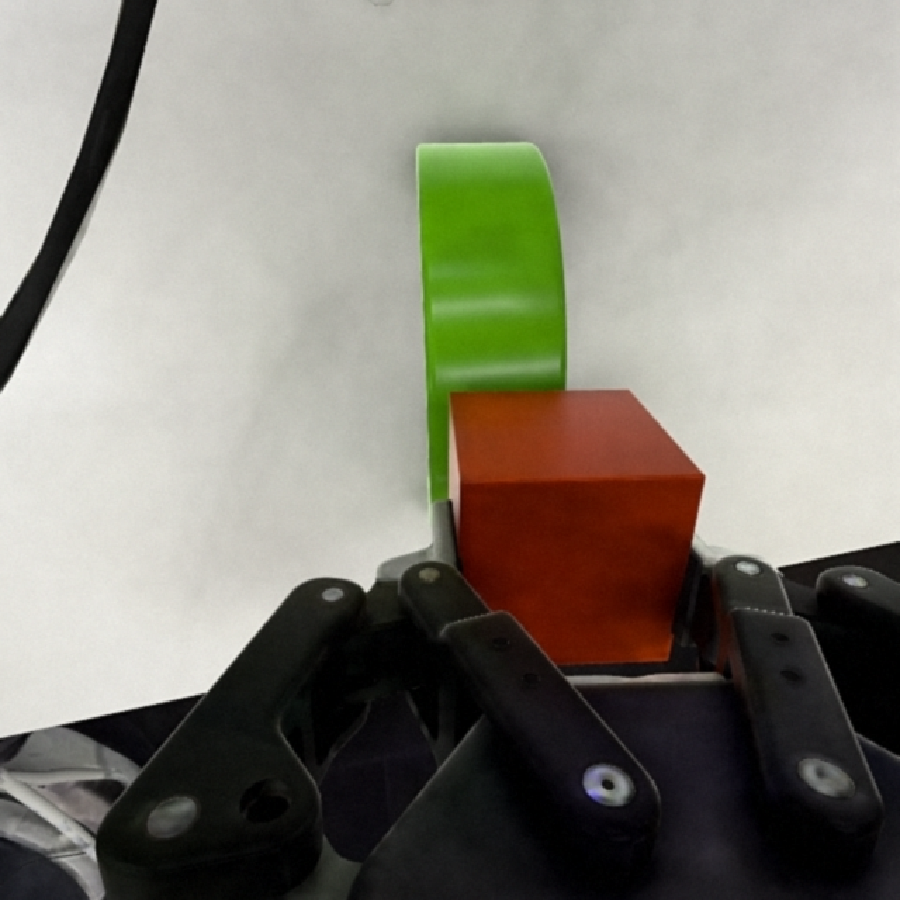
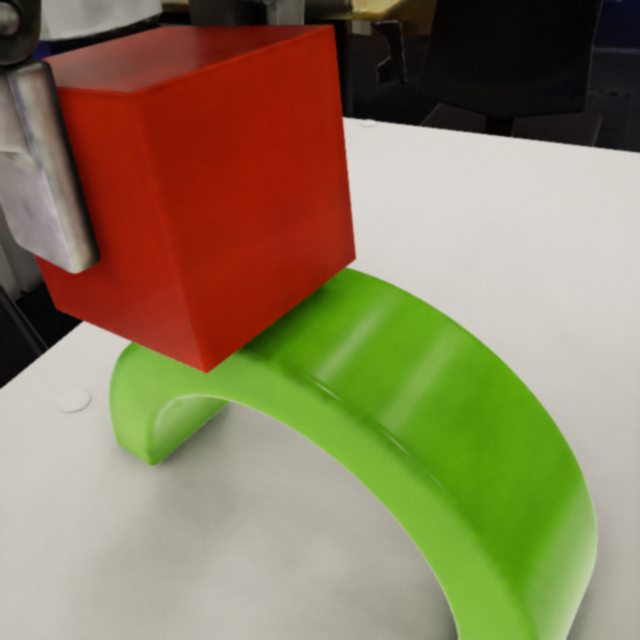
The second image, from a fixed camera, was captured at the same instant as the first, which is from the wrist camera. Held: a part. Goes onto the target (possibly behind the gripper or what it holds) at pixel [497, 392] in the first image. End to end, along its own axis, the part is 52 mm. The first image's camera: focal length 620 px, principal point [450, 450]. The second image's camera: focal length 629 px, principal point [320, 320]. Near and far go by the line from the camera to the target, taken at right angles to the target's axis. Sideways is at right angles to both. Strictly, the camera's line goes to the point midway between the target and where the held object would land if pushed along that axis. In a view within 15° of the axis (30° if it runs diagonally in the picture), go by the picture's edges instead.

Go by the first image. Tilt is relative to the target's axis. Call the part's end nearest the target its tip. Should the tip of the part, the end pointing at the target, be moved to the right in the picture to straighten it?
No

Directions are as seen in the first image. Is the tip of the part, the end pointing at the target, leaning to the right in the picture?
Yes

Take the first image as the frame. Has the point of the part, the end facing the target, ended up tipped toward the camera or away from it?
Toward the camera

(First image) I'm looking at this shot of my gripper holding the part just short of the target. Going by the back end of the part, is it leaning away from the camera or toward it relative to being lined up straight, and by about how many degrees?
Away from the camera, 5°

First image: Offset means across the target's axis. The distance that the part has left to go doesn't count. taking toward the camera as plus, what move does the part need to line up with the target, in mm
+25 mm

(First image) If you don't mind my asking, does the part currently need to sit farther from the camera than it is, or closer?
closer

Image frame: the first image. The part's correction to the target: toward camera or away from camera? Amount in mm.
Toward camera, 25 mm.
